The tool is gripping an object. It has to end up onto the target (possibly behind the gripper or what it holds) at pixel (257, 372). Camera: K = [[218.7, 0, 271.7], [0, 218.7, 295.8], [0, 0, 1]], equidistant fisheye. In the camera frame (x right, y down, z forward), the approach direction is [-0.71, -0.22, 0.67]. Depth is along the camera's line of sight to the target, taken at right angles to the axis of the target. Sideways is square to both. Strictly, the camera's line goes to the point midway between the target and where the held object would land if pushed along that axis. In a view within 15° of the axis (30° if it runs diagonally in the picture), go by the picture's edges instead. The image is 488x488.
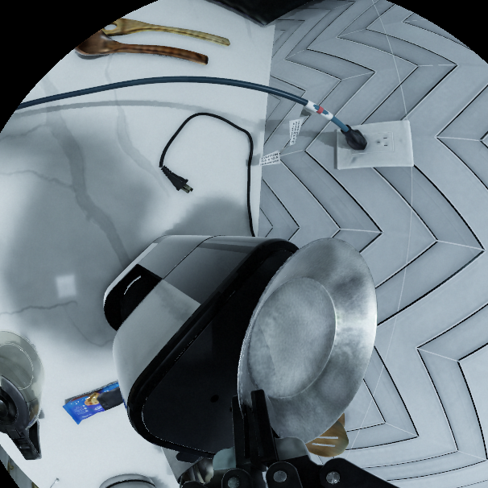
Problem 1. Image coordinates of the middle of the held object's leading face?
(298, 340)
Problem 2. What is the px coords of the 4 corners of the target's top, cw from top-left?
(285, 226), (330, 335), (240, 461), (113, 427)
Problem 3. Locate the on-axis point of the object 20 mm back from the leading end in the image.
(322, 346)
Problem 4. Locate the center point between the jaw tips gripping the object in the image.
(253, 400)
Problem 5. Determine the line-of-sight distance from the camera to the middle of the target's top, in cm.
16.0 cm
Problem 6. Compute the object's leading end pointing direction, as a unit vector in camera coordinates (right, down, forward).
[-0.67, -0.09, 0.73]
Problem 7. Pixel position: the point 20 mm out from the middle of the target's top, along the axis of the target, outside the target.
(277, 385)
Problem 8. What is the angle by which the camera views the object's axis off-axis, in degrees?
51.9
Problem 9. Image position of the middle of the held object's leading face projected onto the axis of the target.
(273, 383)
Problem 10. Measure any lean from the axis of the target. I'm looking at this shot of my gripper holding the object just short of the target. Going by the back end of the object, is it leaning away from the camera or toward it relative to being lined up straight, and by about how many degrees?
Toward the camera, 7.4°
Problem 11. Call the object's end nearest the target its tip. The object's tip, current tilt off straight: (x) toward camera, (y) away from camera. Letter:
y
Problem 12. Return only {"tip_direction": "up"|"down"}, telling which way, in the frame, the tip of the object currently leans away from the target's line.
{"tip_direction": "down"}
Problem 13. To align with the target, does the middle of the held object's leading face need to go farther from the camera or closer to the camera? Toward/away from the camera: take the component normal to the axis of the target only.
Closer
